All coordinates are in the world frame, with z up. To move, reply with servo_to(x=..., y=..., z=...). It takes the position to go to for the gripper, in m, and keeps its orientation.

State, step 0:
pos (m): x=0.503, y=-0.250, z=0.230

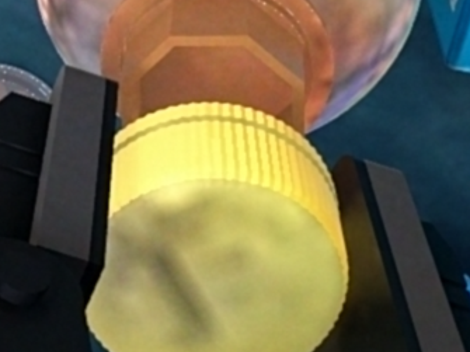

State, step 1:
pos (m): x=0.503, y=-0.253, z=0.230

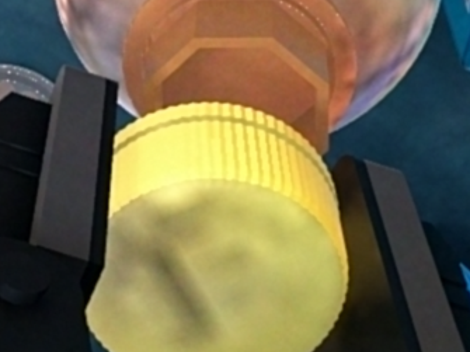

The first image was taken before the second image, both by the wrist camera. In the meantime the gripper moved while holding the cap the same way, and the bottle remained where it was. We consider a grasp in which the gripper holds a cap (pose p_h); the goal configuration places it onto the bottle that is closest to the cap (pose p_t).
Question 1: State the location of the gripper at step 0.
x=0.503, y=-0.250, z=0.230
